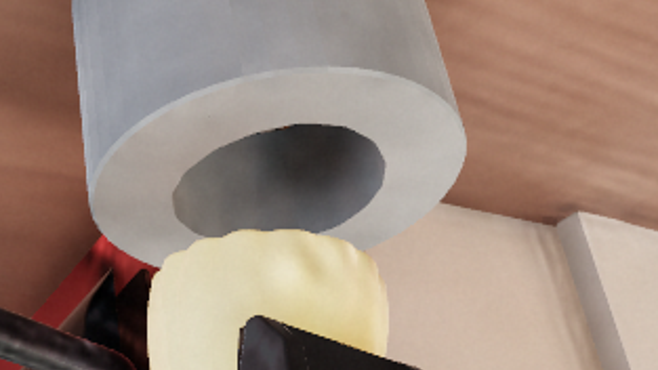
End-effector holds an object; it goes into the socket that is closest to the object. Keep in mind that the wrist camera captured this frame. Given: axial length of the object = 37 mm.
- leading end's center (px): (272, 283)
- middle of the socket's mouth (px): (282, 188)
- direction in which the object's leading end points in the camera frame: [0.01, -0.84, 0.54]
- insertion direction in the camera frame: [-0.18, -0.84, 0.52]
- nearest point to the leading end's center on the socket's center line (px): (305, 308)
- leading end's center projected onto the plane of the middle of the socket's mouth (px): (249, 159)

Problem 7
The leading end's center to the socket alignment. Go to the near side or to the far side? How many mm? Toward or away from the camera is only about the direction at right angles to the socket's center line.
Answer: 10 mm to the far side

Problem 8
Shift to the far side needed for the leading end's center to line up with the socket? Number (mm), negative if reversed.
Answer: 10

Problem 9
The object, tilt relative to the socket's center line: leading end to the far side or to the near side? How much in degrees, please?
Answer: 2.0° to the far side

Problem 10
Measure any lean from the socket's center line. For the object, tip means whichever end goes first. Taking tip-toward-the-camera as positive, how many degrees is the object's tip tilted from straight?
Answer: -2.0 degrees

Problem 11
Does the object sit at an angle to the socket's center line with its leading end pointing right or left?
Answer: right
